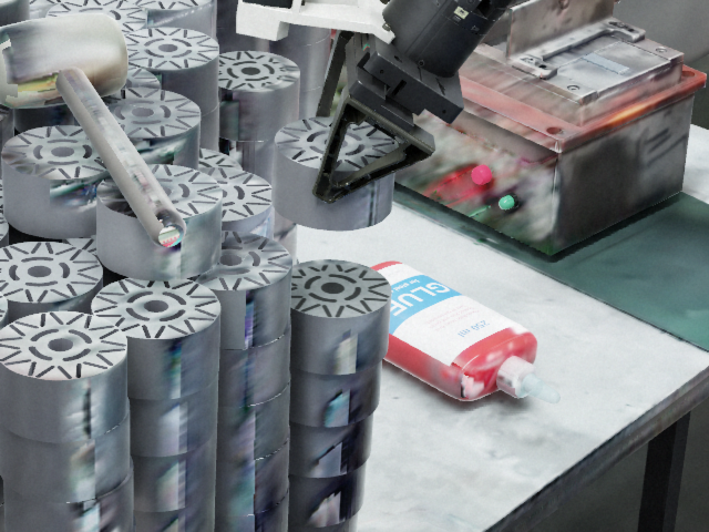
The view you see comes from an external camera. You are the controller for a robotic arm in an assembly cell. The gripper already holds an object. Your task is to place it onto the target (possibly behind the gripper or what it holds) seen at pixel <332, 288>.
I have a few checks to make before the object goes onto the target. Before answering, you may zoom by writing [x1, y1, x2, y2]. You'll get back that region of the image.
[220, 180, 420, 380]
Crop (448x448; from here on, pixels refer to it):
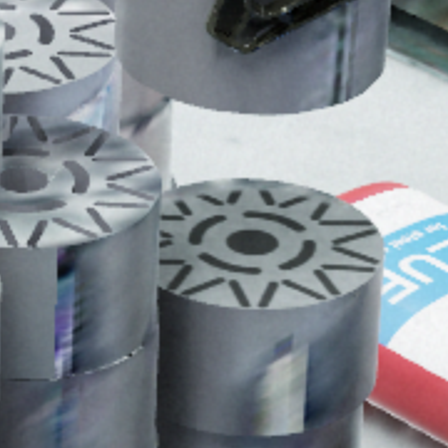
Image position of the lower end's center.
[249, 50]
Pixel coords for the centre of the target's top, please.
[252, 242]
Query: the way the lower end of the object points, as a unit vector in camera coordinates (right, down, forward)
[-0.07, 0.87, 0.48]
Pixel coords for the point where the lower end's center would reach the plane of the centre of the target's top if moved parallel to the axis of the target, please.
[240, 241]
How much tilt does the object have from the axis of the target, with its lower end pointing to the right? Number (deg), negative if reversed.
-1
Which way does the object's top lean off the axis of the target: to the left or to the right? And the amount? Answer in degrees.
1° right
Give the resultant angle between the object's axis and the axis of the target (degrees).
1
